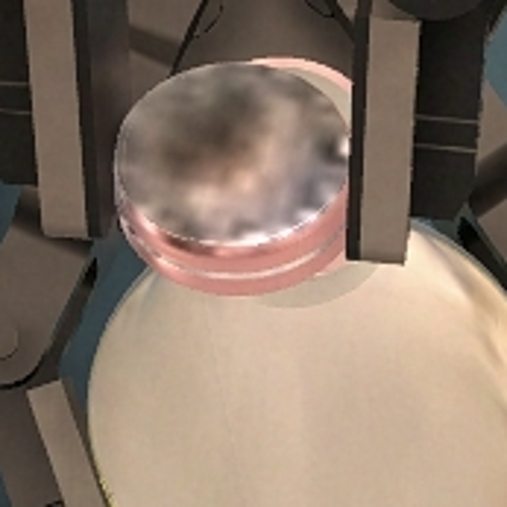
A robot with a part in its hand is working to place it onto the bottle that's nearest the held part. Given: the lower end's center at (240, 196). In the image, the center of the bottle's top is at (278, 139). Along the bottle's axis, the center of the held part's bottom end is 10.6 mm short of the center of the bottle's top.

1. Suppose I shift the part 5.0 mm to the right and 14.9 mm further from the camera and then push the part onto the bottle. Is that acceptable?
Not yet. Tilt the part's upper end 4° nearer to the camera, pivoting on its lower end. Then make that move, and slide it straight on.
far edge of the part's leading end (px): (234, 101)
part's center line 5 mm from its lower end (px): (238, 170)
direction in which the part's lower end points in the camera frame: [-0.04, 0.60, 0.80]
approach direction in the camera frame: [-0.03, 0.55, 0.84]
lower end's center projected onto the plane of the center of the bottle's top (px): (243, 245)
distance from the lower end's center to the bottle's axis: 15.7 mm
